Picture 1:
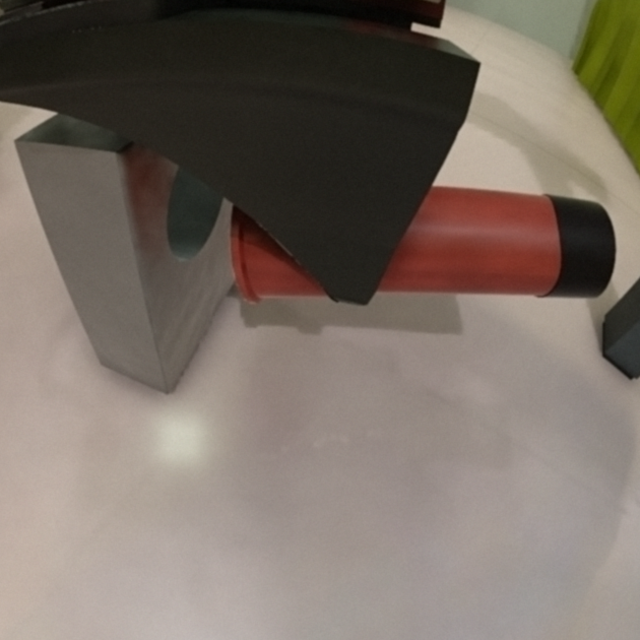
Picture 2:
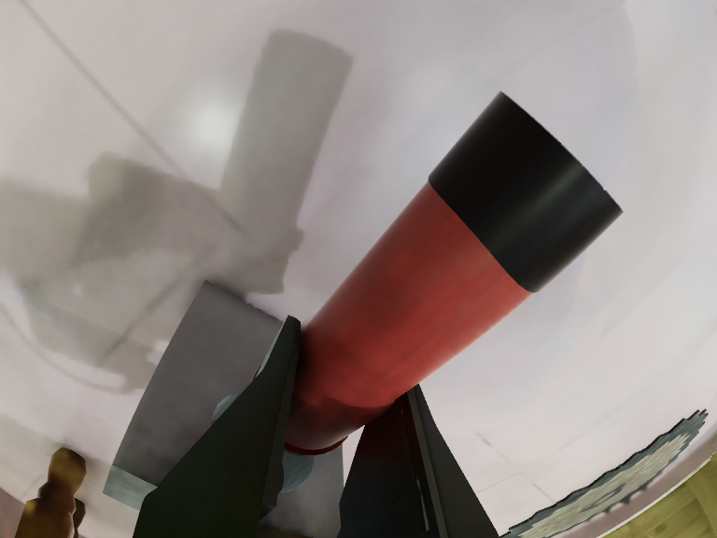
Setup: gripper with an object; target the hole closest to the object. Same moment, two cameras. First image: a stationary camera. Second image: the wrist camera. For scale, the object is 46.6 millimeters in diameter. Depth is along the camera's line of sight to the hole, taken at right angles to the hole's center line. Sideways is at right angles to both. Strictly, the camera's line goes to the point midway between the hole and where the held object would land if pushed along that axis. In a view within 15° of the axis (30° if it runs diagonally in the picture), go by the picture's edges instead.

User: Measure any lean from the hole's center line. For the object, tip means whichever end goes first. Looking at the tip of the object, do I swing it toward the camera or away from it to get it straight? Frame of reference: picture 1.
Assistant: Toward

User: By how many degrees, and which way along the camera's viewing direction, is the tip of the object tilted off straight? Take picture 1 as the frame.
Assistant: 4° away from the camera

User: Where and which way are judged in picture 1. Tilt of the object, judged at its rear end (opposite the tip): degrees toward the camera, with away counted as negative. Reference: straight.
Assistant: 4°

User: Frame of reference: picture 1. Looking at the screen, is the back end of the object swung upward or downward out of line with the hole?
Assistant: upward

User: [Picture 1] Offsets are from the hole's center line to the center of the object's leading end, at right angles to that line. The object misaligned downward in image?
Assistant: Yes

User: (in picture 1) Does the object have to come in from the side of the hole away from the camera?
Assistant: Yes
